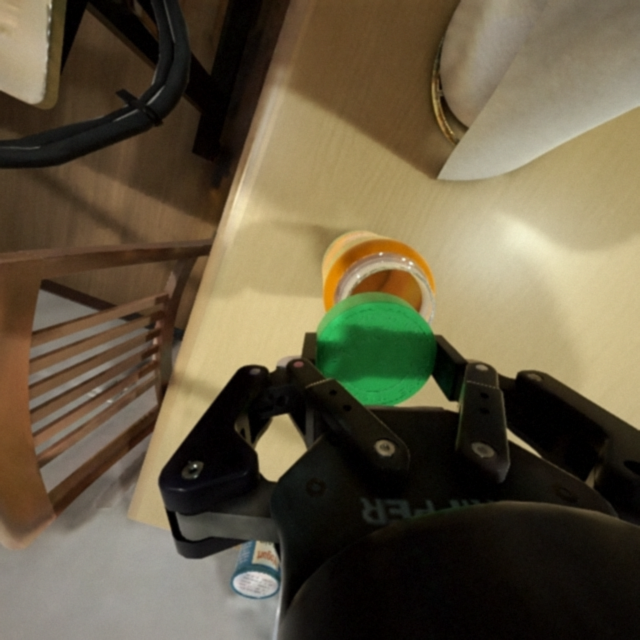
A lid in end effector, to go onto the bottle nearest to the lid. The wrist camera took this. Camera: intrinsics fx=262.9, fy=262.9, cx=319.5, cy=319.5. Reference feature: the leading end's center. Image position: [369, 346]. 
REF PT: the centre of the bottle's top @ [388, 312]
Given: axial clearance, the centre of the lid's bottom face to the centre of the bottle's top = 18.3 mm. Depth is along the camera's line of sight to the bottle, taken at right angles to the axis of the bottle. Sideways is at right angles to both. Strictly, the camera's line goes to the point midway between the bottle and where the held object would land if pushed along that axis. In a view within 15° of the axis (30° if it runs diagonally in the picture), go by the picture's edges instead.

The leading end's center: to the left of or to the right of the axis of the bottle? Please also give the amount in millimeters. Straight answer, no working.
21.1 mm left
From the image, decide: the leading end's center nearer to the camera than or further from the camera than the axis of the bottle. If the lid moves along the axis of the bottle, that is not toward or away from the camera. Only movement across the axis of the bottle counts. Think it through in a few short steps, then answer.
Leading end at [369, 346], bottle at [388, 312]
Gap along the axis ≈ 18.3 mm
Pushed straight on, it lands at [365, 334]
Its miss has a component of 8.6 px further from the camera
Scale that way ≈ 1.34 px/mm
Offset = 8.6 / 1.34 = 6.4 mm
Answer: further
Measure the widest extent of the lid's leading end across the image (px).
113
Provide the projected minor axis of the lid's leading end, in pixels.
99
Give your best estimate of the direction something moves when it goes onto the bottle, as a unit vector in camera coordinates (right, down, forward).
[0.00, -0.35, 0.94]
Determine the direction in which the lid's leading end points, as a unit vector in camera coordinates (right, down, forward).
[0.00, -0.37, 0.93]
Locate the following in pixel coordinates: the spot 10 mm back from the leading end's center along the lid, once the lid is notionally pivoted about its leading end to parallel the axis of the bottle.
[372, 353]
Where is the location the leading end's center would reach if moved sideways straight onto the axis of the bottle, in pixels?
[396, 322]
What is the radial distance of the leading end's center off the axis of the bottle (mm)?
22.0
